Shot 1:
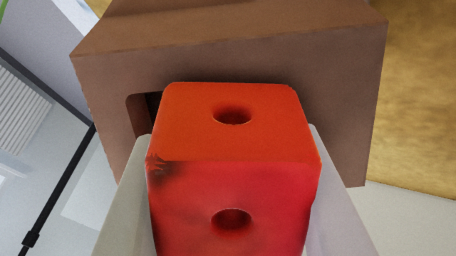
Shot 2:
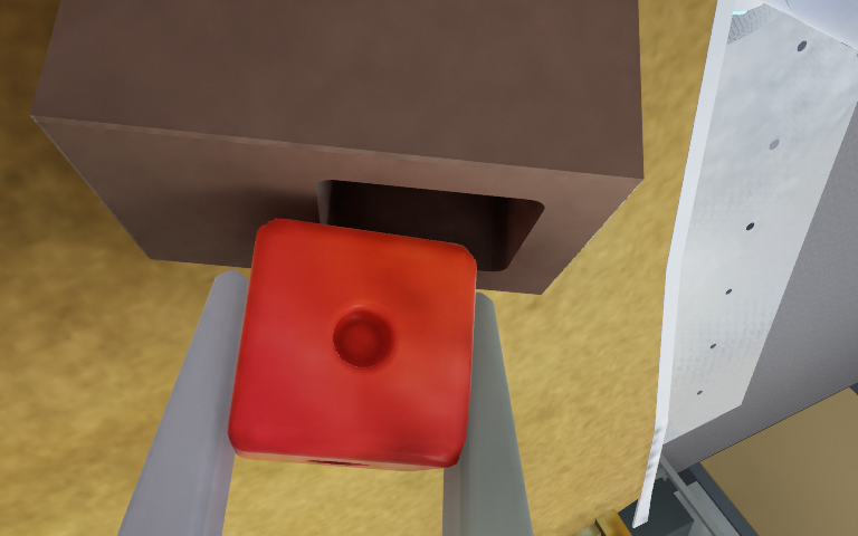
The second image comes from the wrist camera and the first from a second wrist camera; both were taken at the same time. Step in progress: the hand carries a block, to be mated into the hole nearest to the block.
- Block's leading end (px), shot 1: (228, 133)
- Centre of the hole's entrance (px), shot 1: (194, 139)
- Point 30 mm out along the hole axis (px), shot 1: (187, 215)
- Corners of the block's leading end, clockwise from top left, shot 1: (165, 78), (294, 81), (279, 178), (172, 176)
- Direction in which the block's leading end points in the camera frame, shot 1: [-0.02, -0.55, 0.84]
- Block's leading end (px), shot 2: (358, 259)
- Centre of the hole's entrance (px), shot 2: (422, 232)
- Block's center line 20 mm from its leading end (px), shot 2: (346, 375)
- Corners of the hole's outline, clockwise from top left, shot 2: (314, 177), (549, 201), (503, 272), (324, 256)
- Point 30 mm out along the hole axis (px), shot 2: (409, 411)
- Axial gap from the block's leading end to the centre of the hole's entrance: 4.4 mm
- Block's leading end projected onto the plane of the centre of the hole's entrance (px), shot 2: (360, 235)
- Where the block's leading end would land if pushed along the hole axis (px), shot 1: (227, 124)

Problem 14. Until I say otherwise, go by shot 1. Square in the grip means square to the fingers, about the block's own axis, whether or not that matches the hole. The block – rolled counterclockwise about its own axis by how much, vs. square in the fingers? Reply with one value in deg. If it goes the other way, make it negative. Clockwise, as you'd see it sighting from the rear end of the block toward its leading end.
-6

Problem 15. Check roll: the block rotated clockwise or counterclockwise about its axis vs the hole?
Clockwise

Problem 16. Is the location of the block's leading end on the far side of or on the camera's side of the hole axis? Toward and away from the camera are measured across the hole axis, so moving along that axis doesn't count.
Camera's side

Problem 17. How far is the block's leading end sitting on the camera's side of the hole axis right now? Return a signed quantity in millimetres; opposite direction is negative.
5.7

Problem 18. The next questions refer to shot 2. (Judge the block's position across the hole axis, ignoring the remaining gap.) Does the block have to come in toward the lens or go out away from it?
in
